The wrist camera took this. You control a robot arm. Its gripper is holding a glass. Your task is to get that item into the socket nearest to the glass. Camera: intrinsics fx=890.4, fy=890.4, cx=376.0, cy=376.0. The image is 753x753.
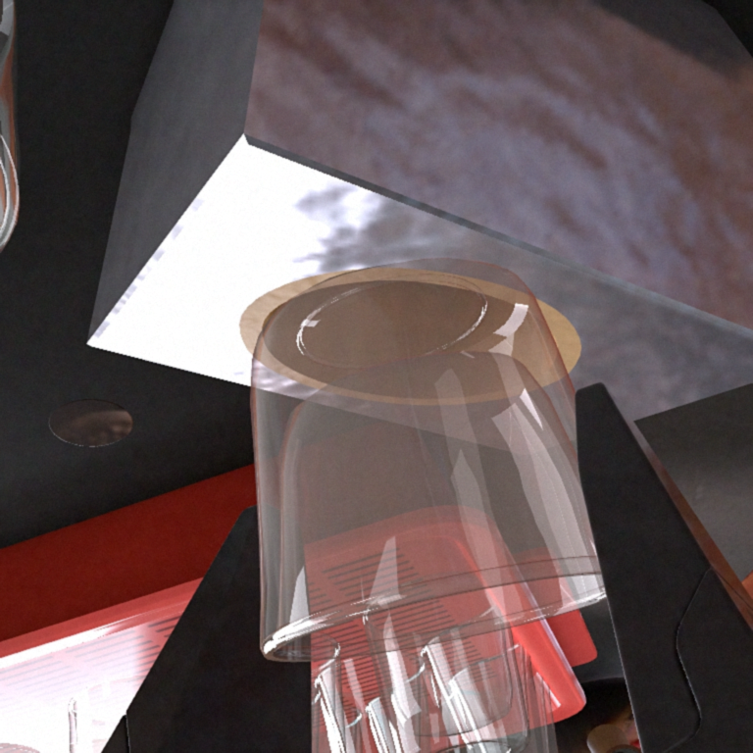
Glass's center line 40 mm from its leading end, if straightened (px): (376, 573)
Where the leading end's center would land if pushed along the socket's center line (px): (397, 288)
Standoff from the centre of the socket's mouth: 5.9 mm

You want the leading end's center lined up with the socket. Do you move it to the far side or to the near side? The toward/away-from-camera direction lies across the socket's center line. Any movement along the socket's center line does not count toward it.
Far side
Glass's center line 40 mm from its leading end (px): (444, 568)
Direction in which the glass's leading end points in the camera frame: [-0.17, -0.91, 0.38]

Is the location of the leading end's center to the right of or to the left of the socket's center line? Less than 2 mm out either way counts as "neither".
Left
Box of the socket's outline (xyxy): [262, 280, 557, 398]

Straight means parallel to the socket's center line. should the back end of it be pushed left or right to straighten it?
left

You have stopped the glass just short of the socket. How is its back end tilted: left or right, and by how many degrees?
Right, 14°
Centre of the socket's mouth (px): (408, 348)
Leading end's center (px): (395, 321)
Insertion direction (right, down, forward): [0.07, -0.93, 0.36]

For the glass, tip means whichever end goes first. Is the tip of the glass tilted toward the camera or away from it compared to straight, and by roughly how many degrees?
Away from the camera, 2°

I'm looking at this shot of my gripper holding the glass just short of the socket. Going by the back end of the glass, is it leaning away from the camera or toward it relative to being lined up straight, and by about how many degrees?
Toward the camera, 2°
